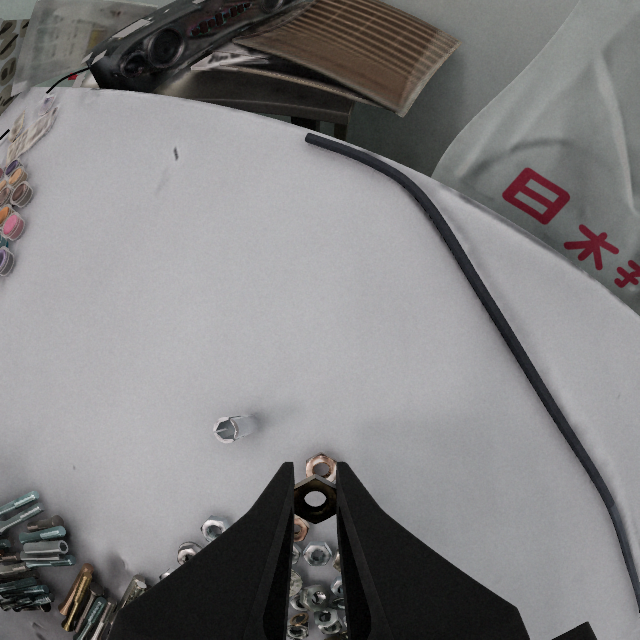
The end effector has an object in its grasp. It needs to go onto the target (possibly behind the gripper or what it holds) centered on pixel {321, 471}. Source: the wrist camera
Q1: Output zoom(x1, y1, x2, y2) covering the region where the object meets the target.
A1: zoom(270, 420, 370, 520)
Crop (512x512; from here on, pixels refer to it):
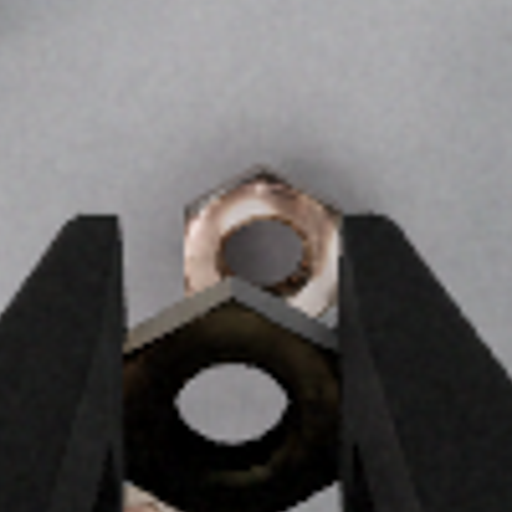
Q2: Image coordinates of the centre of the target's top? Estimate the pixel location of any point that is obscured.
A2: [265, 261]
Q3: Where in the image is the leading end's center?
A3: [231, 388]
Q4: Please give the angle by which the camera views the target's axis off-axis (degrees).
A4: 12
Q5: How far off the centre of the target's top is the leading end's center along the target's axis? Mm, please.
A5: Unclear when looking along the axis: about 42 to 60 mm. A look from the side would settle it.
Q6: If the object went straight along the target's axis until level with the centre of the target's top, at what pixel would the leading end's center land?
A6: [230, 244]
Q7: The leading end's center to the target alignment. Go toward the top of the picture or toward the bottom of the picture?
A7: Down
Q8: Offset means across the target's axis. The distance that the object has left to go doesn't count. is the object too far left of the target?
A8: yes
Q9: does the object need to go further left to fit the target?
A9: no
